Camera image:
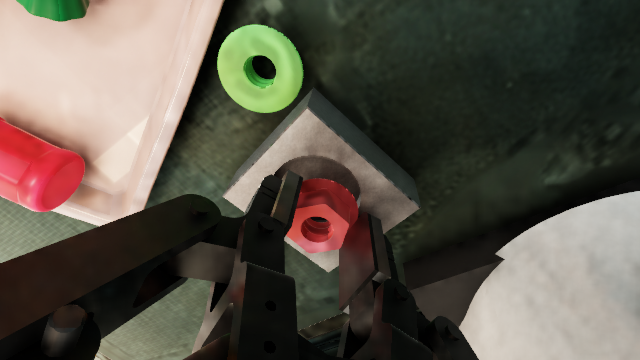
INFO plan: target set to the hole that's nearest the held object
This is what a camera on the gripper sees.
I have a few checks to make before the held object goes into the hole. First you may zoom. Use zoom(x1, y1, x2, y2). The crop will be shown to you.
zoom(220, 80, 410, 270)
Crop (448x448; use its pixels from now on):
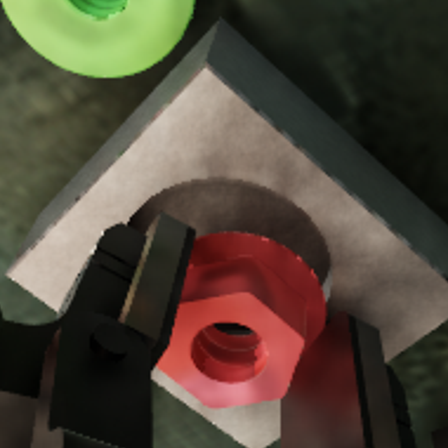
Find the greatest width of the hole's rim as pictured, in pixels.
216 px
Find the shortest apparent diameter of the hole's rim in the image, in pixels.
177 px
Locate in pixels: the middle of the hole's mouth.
(223, 273)
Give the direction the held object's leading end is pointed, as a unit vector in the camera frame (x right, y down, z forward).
[0.09, -0.51, 0.86]
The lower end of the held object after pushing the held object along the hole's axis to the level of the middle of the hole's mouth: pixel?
(236, 305)
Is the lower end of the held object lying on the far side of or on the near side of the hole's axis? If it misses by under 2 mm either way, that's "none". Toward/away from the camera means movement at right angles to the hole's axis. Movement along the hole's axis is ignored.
far side
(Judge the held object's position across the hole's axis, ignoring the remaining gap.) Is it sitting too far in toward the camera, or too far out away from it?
Too far out away from it
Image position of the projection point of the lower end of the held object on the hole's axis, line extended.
(222, 276)
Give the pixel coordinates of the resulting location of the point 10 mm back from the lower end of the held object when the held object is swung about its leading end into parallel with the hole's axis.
(230, 343)
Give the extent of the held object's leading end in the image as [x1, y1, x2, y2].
[146, 230, 326, 378]
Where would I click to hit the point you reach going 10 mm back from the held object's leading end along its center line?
(230, 342)
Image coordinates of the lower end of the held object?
(235, 308)
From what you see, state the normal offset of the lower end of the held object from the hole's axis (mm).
7.4 mm
